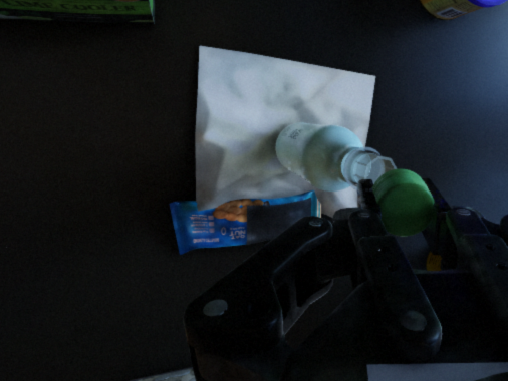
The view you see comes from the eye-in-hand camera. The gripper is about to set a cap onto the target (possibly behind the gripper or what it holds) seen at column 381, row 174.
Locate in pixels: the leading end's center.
(398, 194)
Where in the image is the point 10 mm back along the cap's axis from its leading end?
(402, 203)
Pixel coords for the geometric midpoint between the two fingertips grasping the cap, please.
(393, 197)
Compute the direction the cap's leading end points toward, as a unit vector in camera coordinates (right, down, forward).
[-0.02, -0.32, 0.95]
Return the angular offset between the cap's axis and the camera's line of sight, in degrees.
25 deg
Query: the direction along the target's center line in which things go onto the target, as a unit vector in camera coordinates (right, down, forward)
[-0.39, -0.16, 0.91]
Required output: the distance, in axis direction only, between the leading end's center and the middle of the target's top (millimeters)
25 mm
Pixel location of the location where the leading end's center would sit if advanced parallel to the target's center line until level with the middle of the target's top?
(372, 184)
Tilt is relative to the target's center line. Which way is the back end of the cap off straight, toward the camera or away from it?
Toward the camera, by 17°.
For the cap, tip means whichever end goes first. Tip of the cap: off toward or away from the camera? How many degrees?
Away, 17°
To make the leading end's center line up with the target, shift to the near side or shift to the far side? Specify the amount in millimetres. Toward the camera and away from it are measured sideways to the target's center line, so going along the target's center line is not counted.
far side, 3 mm
